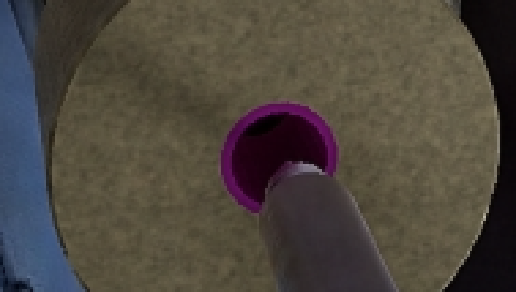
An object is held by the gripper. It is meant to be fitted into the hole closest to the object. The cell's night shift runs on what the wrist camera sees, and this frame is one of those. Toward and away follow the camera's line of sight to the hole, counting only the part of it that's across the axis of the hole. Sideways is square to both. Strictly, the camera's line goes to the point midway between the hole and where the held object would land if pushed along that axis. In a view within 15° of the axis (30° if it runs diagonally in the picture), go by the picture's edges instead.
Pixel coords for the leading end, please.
(287, 166)
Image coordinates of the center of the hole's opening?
(279, 159)
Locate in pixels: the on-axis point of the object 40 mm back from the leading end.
(333, 283)
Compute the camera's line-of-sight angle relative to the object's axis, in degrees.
16 deg
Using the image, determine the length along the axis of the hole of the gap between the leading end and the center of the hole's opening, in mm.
2.1 mm
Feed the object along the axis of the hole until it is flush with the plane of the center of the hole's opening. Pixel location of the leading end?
(284, 159)
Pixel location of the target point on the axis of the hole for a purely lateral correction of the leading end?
(282, 165)
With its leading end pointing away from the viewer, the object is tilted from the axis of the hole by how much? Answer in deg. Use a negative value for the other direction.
+4
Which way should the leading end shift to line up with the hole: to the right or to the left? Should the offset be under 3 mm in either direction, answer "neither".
neither
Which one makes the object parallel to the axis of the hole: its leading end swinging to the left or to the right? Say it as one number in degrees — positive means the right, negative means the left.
-1
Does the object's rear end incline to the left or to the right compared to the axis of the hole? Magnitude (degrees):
Left, 1 deg
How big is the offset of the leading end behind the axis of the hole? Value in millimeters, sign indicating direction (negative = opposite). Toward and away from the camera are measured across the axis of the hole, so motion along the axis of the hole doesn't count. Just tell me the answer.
+0.3
